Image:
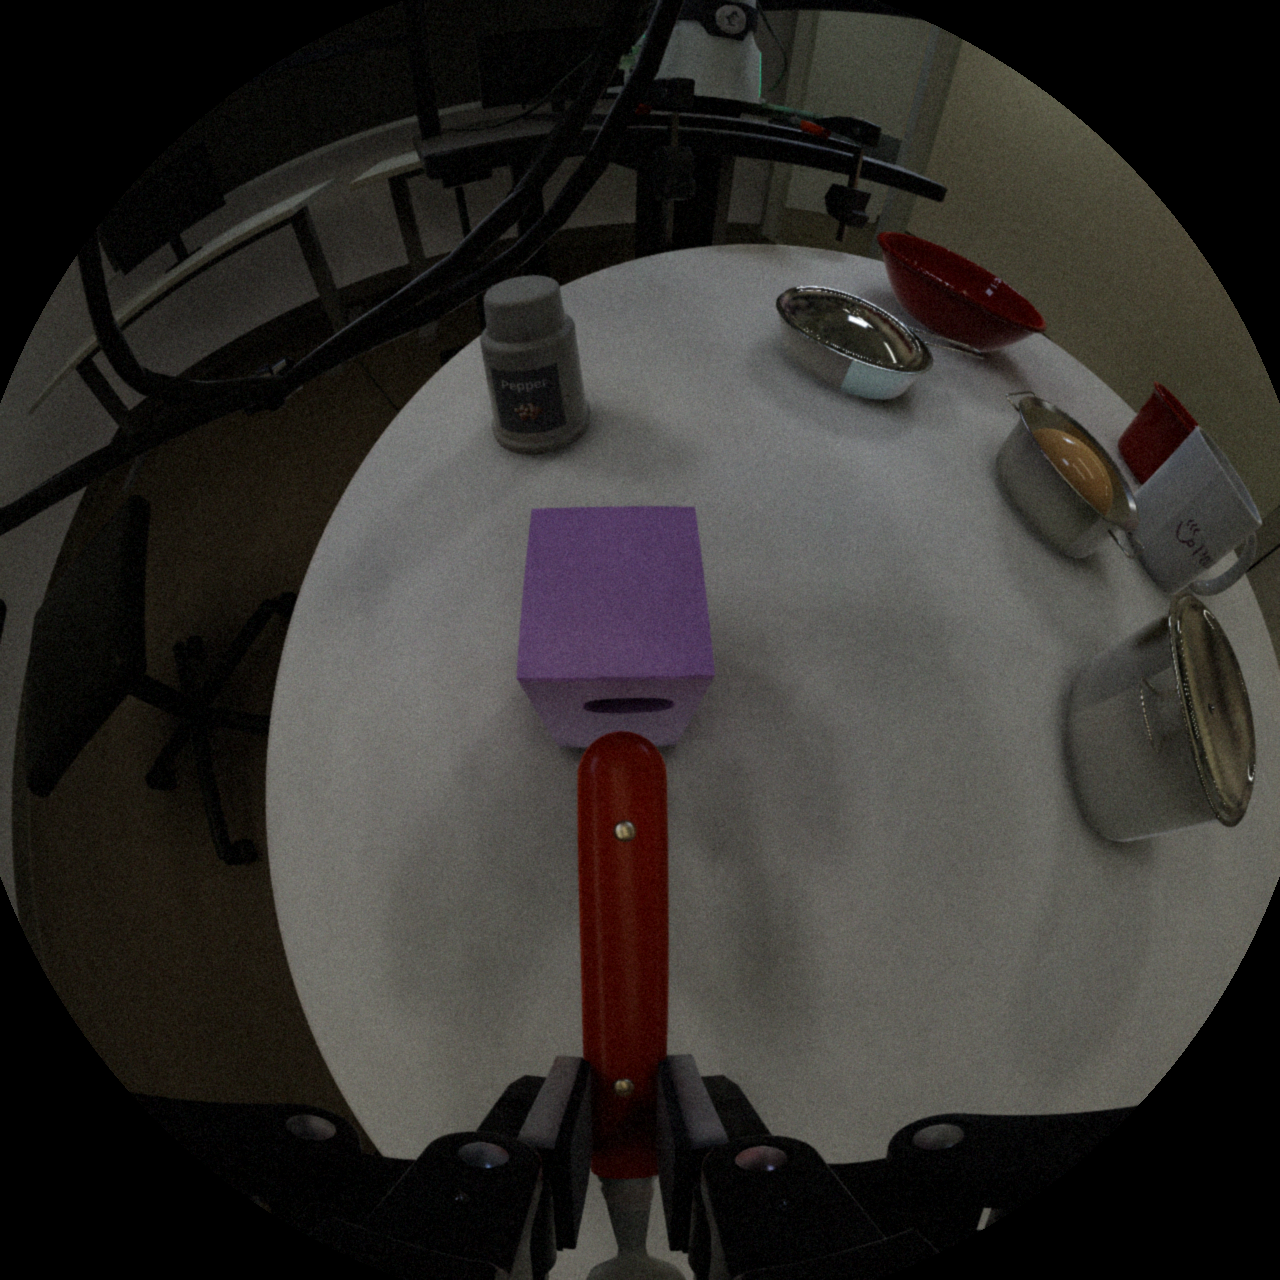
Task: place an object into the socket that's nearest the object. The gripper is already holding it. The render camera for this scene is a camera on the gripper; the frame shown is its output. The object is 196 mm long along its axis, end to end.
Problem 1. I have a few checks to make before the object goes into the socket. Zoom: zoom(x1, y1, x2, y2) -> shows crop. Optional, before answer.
zoom(390, 600, 870, 1080)
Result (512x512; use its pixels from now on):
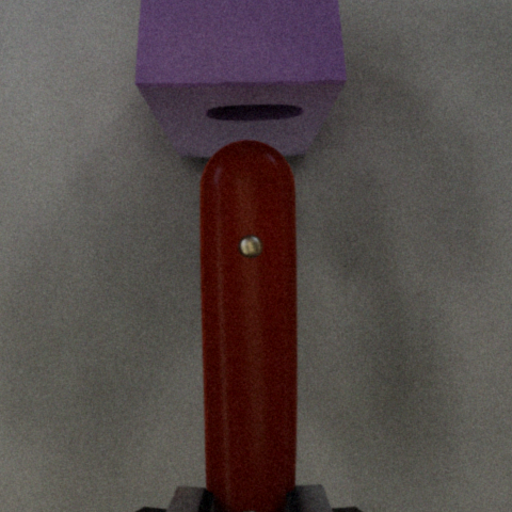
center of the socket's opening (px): (254, 113)
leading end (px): (246, 141)
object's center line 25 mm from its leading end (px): (249, 276)
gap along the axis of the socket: 7.1 mm
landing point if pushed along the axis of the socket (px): (246, 105)
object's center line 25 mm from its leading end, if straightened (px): (251, 276)

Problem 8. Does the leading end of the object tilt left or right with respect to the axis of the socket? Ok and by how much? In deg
0.6° right

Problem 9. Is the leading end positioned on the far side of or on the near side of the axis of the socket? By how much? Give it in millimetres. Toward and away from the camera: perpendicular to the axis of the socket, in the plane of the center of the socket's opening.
5.3 mm to the near side

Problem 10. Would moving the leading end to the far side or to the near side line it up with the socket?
far side

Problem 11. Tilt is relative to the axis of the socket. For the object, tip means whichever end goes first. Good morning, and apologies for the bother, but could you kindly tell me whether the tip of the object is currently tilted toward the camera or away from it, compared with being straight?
Away

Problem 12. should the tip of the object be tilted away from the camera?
no
